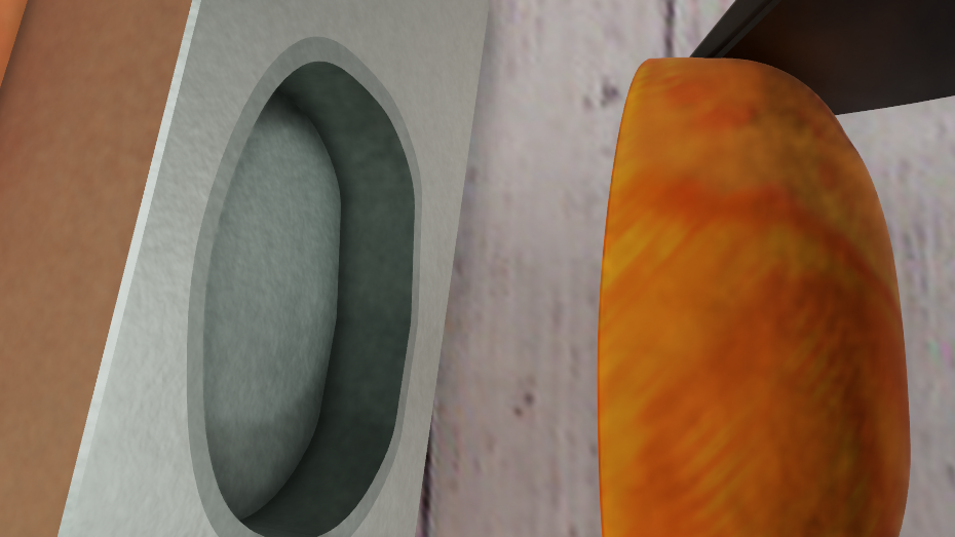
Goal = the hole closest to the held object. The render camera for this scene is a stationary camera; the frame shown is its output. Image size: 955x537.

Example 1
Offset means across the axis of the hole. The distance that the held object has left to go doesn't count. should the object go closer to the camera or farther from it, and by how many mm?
farther from the camera, 8.2 mm

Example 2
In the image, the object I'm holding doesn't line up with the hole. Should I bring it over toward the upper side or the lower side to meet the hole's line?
upper
